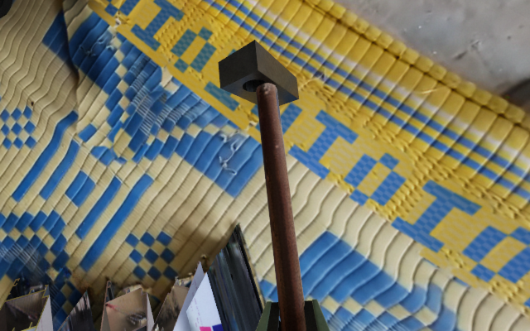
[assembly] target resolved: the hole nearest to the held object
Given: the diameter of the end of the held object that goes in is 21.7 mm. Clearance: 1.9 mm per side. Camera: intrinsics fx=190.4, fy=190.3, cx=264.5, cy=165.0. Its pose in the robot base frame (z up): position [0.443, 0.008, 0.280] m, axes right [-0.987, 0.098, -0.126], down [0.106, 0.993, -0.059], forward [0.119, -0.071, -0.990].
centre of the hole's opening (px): (254, 86)
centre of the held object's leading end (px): (266, 88)
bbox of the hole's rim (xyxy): [242, 79, 267, 92]
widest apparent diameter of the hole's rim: 25 px
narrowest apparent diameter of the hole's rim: 12 px
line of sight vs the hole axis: 63°
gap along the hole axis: 3.5 mm
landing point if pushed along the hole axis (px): (265, 85)
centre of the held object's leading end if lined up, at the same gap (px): (255, 89)

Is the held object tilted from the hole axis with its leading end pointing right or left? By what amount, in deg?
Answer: 1° left

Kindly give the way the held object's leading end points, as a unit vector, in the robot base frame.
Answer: [0.02, -0.99, -0.10]

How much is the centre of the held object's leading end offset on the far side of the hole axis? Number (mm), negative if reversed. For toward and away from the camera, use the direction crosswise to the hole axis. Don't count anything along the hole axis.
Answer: 1.2

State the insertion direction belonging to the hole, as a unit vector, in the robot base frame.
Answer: [0.00, -1.00, 0.00]

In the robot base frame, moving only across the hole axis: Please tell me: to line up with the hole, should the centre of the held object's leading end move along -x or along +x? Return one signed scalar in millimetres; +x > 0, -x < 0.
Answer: 11.1

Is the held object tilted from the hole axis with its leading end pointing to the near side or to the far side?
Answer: far side

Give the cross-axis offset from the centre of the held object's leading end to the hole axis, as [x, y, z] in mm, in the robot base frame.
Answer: [11.1, 0.0, 2.4]
